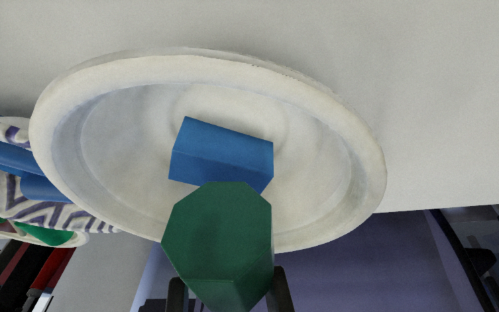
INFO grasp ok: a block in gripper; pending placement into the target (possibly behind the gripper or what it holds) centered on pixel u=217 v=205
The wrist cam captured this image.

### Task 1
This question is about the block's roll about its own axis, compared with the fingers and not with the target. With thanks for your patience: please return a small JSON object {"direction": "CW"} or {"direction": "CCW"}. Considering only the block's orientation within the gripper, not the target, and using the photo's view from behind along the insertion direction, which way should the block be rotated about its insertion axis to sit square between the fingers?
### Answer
{"direction": "CW"}

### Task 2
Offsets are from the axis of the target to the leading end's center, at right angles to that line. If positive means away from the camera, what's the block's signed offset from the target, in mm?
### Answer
-6.8 mm

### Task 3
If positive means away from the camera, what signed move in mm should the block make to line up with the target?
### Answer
+6.8 mm

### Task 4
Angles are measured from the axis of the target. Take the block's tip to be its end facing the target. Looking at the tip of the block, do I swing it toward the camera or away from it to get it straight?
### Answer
Toward

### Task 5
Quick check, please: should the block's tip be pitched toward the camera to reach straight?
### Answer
Yes

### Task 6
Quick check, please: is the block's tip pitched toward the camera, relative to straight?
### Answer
No

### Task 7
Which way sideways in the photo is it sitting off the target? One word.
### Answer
right

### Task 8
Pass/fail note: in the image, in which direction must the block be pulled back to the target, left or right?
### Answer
Left
